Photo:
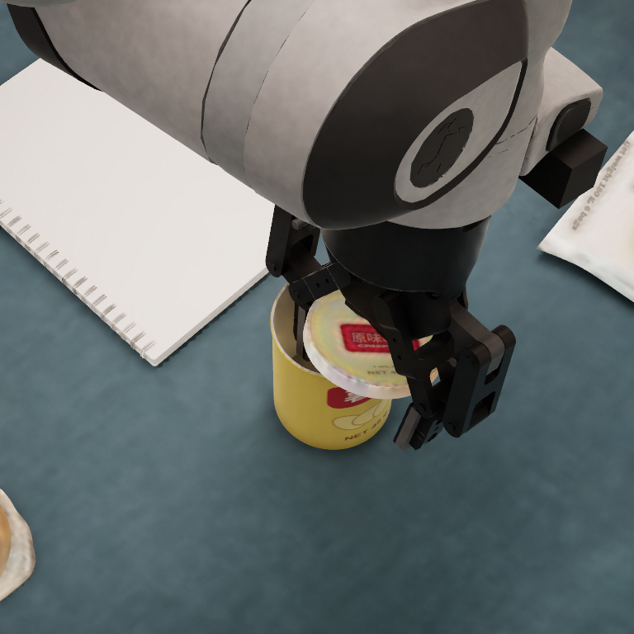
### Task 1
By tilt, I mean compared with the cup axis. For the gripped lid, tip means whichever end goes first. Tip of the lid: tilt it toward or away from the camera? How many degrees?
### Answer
Away, 15°
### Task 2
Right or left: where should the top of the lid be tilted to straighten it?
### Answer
left
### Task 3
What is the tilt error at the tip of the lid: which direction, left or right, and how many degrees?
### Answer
Left, 9°
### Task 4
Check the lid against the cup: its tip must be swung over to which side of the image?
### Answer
Right
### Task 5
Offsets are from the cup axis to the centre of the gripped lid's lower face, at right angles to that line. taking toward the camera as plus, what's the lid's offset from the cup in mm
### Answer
+20.4 mm
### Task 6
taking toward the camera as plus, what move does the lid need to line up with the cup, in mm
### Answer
-20.4 mm
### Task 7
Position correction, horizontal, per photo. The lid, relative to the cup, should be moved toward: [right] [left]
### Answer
Left
